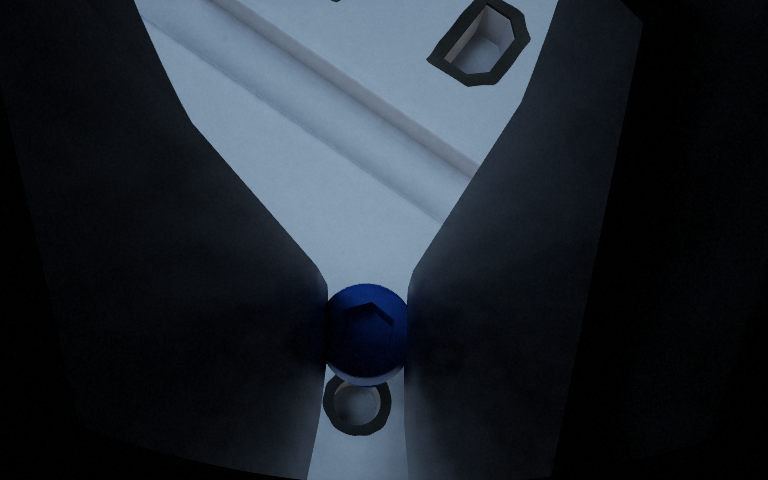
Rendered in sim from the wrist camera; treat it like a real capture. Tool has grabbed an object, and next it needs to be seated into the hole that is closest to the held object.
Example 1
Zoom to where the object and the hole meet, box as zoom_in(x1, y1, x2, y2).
zoom_in(290, 290, 440, 440)
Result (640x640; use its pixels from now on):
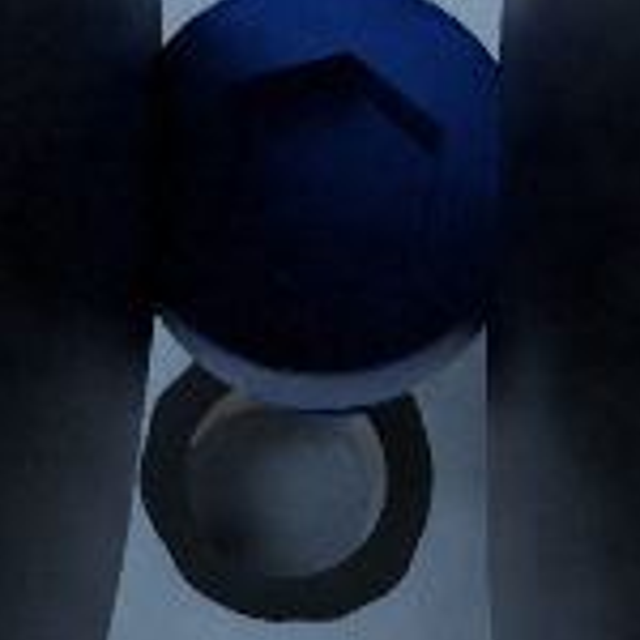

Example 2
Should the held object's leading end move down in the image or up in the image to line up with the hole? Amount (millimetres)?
down, 3.7 mm

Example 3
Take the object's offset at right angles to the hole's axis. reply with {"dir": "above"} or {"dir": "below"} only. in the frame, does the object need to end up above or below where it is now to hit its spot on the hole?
{"dir": "below"}

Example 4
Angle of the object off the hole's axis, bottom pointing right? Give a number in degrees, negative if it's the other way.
+6.1

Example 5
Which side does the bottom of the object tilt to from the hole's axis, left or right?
right

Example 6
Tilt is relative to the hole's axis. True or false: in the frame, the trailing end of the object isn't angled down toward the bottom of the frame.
False
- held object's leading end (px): (332, 311)
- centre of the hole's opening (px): (287, 473)
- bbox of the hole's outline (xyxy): [186, 372, 388, 576]
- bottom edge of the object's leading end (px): (331, 419)
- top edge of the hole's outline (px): (289, 371)
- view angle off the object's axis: 8.9 degrees
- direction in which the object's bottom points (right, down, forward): [-0.01, 0.30, 0.95]

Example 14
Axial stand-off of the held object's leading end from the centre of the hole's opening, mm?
Unclear when looking along the axis: probably 10 to 27 mm. A side view would settle it.
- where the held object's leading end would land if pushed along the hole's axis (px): (290, 388)
